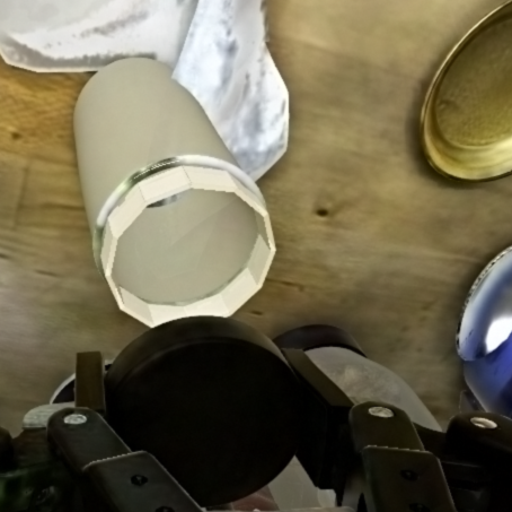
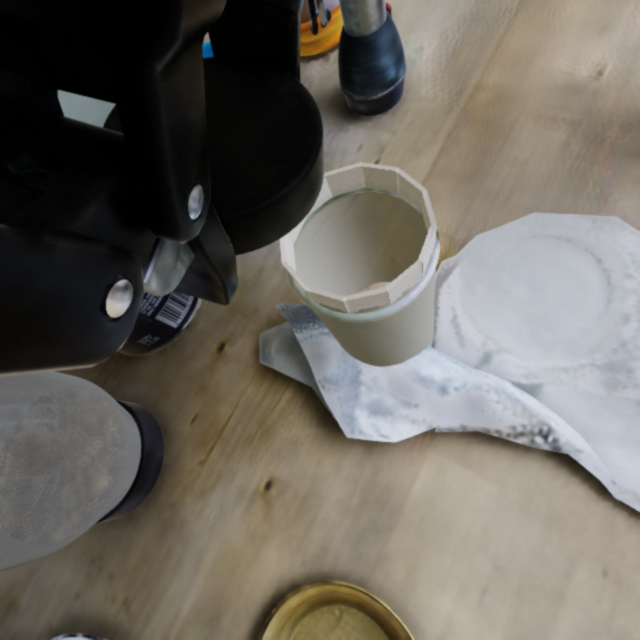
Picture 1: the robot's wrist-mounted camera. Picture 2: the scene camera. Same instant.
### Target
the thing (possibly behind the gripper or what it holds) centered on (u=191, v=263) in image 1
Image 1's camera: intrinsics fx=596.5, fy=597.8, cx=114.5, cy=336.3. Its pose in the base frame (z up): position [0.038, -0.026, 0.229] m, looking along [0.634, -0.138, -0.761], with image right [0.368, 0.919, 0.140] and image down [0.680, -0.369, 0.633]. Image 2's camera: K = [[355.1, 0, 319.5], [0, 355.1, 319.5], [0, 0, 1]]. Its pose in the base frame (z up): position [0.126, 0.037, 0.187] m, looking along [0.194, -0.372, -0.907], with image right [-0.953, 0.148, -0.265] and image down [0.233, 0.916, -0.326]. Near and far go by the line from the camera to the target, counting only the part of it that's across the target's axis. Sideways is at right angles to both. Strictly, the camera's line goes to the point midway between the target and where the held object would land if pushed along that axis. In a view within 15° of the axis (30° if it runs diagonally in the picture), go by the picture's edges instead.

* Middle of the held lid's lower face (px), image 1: (195, 401)
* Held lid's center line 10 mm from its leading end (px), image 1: (203, 423)
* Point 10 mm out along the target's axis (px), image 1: (201, 285)
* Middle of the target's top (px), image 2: (352, 227)
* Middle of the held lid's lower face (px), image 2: (226, 172)
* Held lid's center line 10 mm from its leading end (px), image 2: (214, 140)
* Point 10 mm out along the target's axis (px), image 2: (345, 205)
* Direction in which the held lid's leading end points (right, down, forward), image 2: [0.02, 0.35, 0.94]
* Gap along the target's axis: 21 mm
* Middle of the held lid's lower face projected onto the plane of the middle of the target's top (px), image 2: (260, 219)
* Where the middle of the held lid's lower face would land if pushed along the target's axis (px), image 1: (178, 350)
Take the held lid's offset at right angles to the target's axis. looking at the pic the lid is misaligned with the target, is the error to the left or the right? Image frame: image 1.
to the left
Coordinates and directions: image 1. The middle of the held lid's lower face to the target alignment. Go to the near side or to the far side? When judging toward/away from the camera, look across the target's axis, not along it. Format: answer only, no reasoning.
Near side
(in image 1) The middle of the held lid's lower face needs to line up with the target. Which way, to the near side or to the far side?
Near side
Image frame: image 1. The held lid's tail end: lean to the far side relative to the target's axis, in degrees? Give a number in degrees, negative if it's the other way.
-14
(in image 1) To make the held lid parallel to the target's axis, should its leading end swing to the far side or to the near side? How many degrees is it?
14 degrees to the near side
